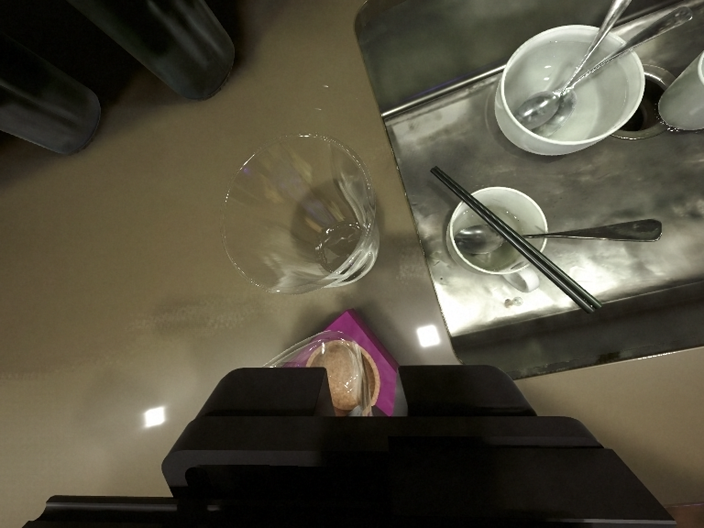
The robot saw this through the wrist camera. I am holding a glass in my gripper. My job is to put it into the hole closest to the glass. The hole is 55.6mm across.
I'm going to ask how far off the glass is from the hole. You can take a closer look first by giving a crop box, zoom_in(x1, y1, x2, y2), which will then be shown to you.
zoom_in(220, 250, 410, 440)
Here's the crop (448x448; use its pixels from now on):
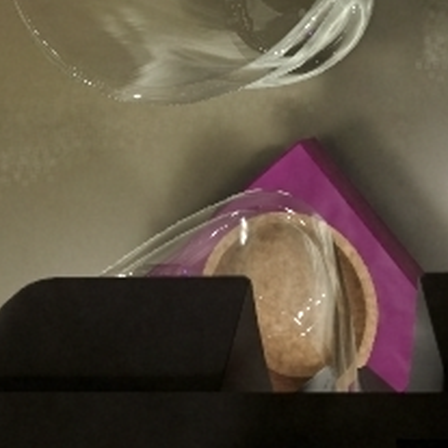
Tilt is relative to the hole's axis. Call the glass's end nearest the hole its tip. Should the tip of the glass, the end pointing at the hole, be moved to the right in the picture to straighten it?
Yes
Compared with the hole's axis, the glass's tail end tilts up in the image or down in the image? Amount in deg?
17° down
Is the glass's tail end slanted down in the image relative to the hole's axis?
Yes
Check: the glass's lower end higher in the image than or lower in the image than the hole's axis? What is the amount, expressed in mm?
19.5 mm higher
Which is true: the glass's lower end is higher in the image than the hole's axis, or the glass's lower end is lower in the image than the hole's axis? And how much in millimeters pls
19.5 mm higher
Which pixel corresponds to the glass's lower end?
(269, 250)
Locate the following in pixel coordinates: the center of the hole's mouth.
(284, 307)
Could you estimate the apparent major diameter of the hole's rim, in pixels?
174
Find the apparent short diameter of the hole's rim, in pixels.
155
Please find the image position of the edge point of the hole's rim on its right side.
(366, 313)
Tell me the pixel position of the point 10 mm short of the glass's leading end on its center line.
(262, 267)
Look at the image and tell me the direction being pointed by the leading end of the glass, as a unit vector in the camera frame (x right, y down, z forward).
[0.17, -0.17, 0.97]
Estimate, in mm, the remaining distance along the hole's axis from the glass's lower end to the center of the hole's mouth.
5.8 mm
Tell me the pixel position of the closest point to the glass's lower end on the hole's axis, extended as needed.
(280, 312)
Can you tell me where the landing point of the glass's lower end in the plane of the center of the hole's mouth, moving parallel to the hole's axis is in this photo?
(274, 247)
